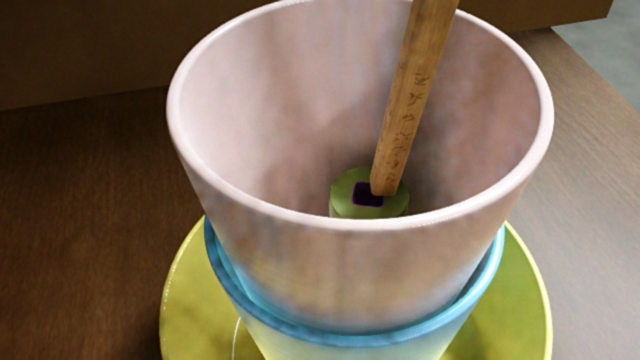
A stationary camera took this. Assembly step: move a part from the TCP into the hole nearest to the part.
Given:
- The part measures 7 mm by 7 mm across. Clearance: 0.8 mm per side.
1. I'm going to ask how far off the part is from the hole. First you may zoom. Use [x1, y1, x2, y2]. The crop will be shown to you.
[330, 100, 450, 220]
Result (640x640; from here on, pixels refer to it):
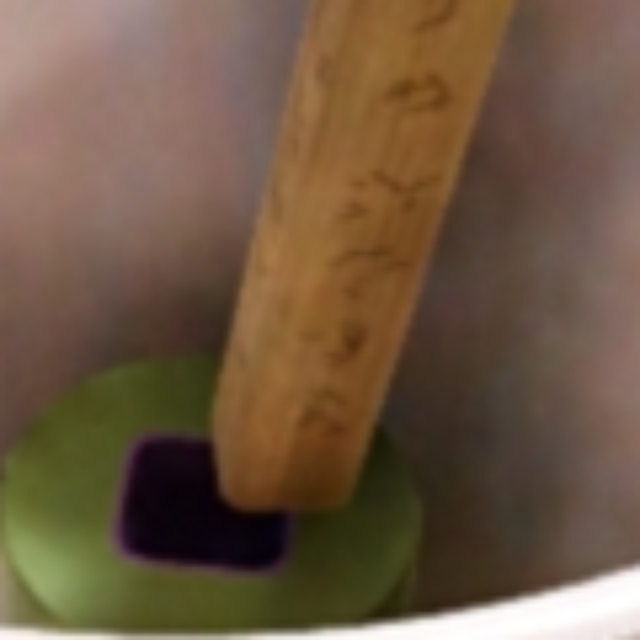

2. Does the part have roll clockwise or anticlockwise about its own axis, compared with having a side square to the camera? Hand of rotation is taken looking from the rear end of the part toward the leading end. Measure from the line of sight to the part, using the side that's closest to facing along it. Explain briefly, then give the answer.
Across its leading end, its midline runs from [213, 461] to [345, 457]
Square to the camera, that would run from [214, 441] to [344, 478]
So it's rolled about 21° anticlockwise
=> anticlockwise

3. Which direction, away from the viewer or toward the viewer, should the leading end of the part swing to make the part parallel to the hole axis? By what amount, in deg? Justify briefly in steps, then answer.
Leading end at [279, 459]
20 mm back along its center line: [345, 228]
If it were straight, that would be at [303, 173]
The difference has a component of 46.1 px toward the viewer
At about 14.42 px/mm, that's 46.1 / 14.42 = 3.2 mm
Its rear end leans asin(3.2 / 20) = 9° that way, so its leading end points away from the viewer
=> toward, 9 degrees

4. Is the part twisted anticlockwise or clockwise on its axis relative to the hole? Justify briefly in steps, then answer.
Across its leading end, its midline runs from [213, 461] to [345, 457]
Matched to the hole, that would run from [213, 448] to [345, 471]
So it's rolled about 14° anticlockwise
=> anticlockwise

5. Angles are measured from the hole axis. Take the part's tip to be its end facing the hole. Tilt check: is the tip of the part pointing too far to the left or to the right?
left

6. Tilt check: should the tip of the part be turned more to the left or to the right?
right

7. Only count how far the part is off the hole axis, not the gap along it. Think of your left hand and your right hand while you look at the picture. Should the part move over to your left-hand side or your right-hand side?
It should move over to the left-hand side.

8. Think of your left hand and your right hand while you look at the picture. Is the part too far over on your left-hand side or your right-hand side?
It's too far over on the right-hand side.

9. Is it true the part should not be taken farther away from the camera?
Yes

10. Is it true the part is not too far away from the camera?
No
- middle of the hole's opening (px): [207, 502]
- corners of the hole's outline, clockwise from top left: [135, 434], [296, 451], [282, 574], [114, 555]
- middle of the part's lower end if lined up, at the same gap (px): [208, 484]
